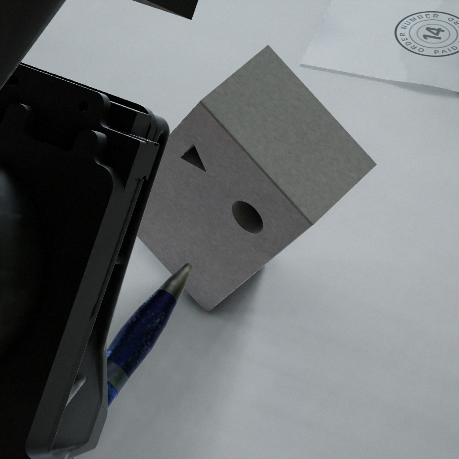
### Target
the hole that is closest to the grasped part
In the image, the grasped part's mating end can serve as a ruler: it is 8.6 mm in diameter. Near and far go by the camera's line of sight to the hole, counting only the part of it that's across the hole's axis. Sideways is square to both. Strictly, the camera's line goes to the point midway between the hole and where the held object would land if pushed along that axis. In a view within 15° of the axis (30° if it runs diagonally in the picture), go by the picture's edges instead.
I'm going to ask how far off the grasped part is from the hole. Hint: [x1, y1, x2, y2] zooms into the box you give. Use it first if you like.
[110, 160, 340, 390]
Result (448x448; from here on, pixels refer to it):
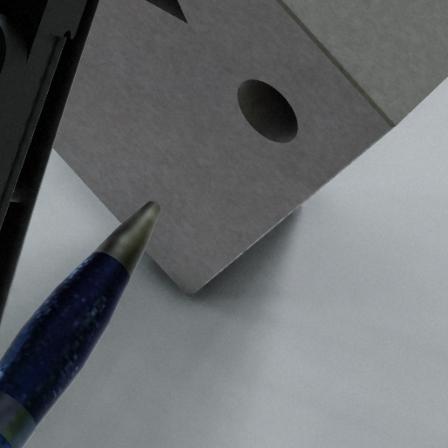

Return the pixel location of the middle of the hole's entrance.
(267, 111)

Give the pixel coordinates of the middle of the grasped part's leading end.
(154, 206)

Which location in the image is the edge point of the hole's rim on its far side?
(251, 126)

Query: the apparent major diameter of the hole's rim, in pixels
76 px

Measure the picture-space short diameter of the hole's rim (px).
43 px

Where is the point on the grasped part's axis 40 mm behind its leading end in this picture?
(23, 387)

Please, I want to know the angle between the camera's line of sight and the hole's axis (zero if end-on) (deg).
55.0 degrees

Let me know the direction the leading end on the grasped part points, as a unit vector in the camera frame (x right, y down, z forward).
[0.49, -0.69, 0.54]

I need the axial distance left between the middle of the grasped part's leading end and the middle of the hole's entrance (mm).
34 mm

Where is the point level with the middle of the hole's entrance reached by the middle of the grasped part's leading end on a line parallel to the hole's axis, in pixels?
(283, 89)

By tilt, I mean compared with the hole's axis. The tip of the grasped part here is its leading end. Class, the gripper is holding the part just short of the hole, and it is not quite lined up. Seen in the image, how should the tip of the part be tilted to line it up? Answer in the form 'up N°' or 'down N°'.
down 10.2°

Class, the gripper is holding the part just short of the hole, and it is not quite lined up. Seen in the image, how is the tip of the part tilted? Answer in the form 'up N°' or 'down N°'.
up 10.2°

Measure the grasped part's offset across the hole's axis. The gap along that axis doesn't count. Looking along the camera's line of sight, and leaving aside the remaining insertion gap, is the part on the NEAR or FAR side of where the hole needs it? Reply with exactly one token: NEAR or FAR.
NEAR

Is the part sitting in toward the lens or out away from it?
in

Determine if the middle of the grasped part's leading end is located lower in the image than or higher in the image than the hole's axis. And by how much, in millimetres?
Higher, 1 mm

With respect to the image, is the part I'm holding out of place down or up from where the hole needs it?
up

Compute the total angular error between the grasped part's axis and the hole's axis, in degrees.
10.3 degrees
